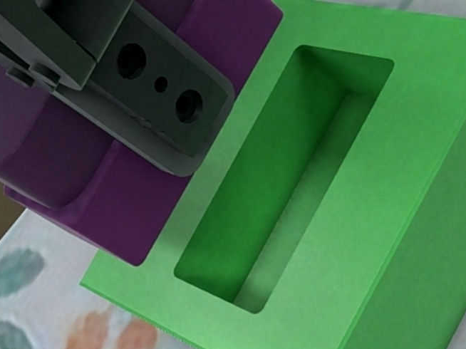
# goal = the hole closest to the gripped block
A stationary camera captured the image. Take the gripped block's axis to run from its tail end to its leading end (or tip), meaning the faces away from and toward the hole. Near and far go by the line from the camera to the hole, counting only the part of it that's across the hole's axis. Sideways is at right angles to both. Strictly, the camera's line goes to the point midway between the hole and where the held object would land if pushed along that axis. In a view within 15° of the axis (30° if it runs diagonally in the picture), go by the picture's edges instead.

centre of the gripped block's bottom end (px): (172, 126)
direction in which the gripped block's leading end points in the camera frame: [0.64, 0.41, 0.65]
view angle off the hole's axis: 48°
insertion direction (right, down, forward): [0.63, 0.40, 0.67]
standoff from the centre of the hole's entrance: 24.2 mm
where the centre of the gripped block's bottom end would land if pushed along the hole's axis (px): (238, 176)
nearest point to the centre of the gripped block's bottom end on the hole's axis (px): (213, 119)
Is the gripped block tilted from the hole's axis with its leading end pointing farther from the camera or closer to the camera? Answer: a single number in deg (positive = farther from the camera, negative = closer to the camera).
-1
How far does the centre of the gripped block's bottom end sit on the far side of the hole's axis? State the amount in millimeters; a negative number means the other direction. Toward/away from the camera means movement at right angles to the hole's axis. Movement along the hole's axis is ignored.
10.4
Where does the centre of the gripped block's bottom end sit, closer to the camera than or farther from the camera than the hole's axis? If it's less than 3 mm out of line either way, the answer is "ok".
farther
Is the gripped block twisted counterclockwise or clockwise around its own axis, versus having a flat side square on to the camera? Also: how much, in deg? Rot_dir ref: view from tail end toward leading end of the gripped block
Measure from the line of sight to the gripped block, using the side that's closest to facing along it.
counterclockwise, 12°
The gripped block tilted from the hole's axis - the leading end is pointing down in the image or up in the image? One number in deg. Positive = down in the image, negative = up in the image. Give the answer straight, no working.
0
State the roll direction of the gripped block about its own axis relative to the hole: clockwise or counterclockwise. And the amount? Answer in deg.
clockwise, 1°
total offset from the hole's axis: 12.3 mm
